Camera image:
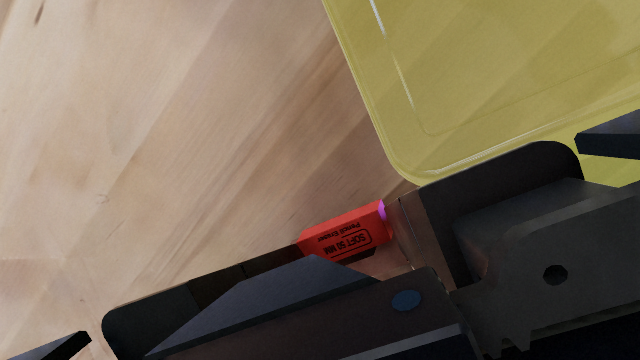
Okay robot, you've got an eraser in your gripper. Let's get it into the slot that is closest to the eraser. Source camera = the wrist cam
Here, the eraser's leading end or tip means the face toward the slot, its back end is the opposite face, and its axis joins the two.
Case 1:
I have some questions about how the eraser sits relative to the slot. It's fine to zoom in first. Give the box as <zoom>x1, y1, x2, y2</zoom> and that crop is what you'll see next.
<zoom>260, 110, 490, 340</zoom>
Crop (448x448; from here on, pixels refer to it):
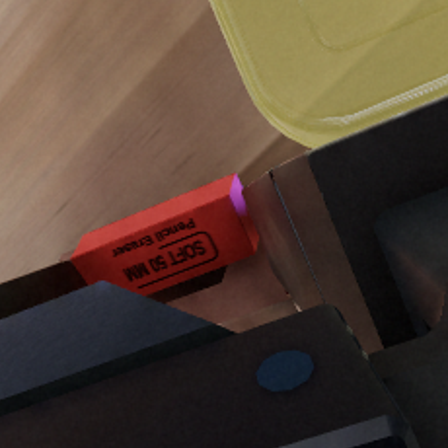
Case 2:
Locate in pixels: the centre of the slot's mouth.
(147, 297)
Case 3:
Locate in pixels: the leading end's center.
(183, 270)
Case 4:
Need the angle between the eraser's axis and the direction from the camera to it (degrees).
45.5 degrees
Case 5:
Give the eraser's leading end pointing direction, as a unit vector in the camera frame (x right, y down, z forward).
[0.43, 0.77, 0.47]
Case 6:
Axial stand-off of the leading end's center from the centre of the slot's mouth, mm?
2.4 mm
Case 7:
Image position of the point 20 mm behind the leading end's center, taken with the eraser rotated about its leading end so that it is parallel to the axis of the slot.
(151, 205)
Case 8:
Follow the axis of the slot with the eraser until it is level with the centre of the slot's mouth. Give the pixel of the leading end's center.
(187, 278)
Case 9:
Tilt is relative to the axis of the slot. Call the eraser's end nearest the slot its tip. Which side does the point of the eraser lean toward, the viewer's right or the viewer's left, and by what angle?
The viewer's right, 3.3°
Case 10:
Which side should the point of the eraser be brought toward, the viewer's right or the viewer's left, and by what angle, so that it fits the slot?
The viewer's left, 3.3°
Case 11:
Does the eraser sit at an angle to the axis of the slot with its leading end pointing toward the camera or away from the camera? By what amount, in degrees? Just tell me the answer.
away, 13.0 degrees
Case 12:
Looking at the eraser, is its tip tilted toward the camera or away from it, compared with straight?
away
